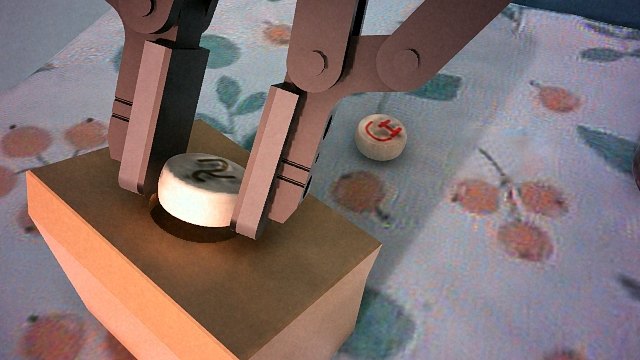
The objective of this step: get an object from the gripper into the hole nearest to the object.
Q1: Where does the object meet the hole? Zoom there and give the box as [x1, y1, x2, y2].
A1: [100, 110, 300, 310]
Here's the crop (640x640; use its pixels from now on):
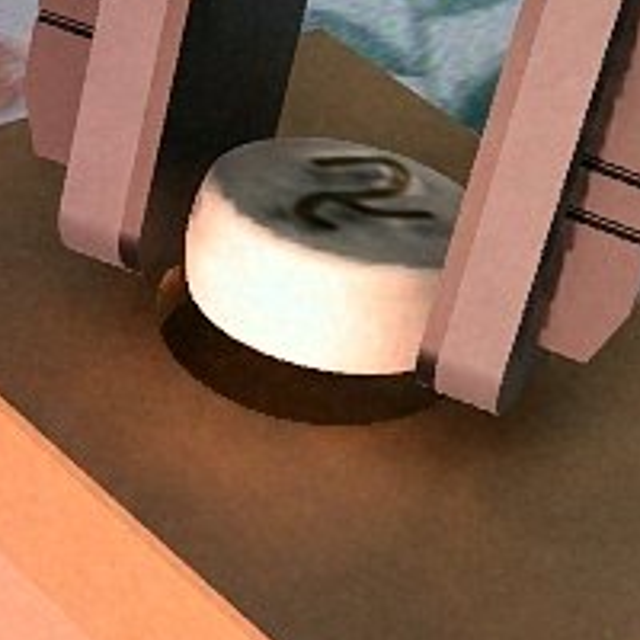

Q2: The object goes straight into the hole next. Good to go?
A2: No. Tilt the object's tail end 2.4 degrees left and 10.1 degrees towards the camera, pivoting on its leading end. Move the object 1.7 mm away from the camera. Then push it straight in.
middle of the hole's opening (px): (323, 315)
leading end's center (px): (330, 303)
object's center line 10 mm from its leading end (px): (355, 196)
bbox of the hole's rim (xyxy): [156, 219, 480, 425]
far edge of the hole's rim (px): (340, 223)
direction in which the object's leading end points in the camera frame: [-0.29, 0.88, 0.38]
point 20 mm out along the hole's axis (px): (359, 118)
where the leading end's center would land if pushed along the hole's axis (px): (325, 328)
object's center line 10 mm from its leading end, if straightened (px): (348, 206)
